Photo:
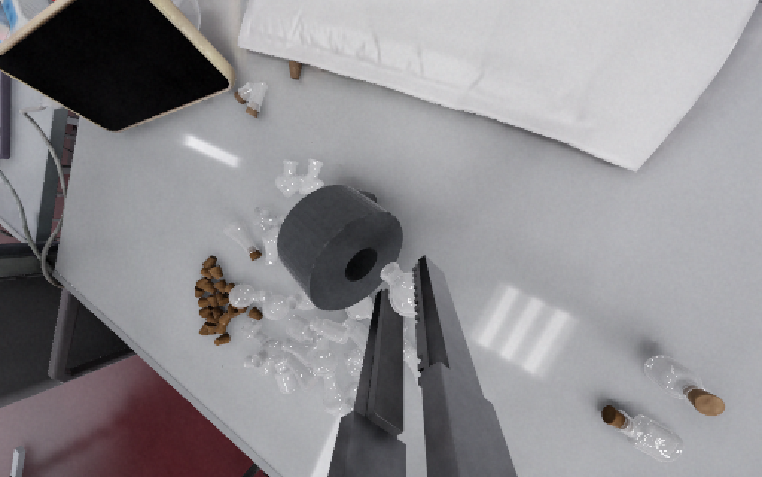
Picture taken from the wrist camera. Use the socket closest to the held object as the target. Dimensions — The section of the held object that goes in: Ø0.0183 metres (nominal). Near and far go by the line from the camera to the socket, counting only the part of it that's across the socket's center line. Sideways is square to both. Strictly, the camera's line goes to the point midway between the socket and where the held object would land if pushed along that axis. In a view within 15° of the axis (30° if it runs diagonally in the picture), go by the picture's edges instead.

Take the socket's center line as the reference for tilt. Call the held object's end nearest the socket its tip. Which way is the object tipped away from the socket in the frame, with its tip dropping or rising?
rising
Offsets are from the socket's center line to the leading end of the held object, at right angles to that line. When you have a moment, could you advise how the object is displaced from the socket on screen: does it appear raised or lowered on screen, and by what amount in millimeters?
Raised, 6.7 mm
